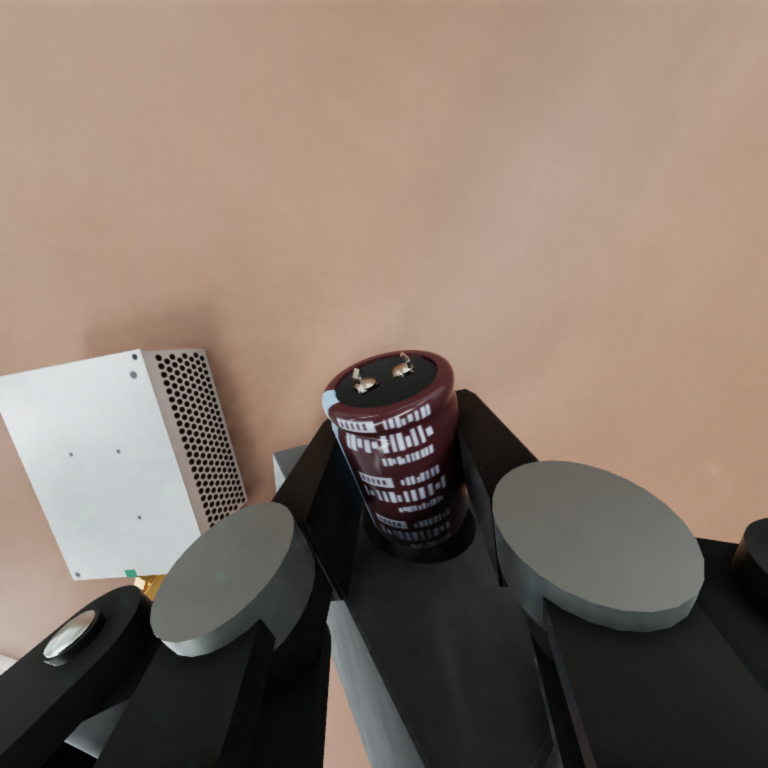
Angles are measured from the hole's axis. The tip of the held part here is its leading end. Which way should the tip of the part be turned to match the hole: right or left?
Left
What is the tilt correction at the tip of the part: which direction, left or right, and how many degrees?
Left, 10.3°
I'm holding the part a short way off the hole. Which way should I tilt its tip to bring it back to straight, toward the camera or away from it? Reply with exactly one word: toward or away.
toward
